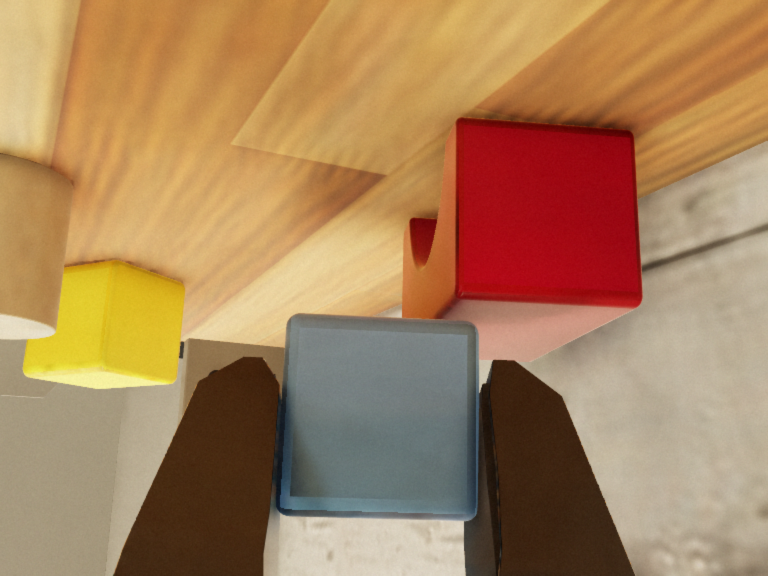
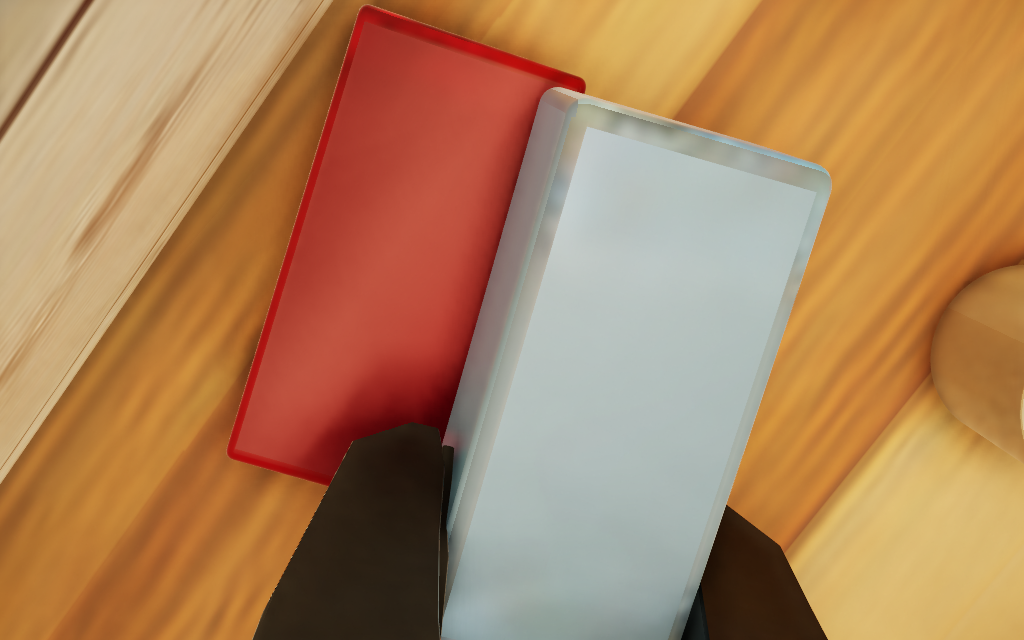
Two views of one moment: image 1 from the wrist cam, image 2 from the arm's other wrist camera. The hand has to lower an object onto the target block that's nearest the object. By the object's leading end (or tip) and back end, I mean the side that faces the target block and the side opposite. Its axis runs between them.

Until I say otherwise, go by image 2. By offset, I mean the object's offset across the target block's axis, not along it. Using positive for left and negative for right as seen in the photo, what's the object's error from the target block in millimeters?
-22 mm
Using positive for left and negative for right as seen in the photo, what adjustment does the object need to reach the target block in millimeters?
+22 mm
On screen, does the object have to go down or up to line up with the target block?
Up
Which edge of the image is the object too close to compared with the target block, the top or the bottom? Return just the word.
bottom
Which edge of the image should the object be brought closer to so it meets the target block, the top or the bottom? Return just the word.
top
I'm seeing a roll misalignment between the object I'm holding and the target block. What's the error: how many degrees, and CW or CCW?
2.6° CCW
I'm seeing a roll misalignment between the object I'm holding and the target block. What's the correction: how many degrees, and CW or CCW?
2.6° CW
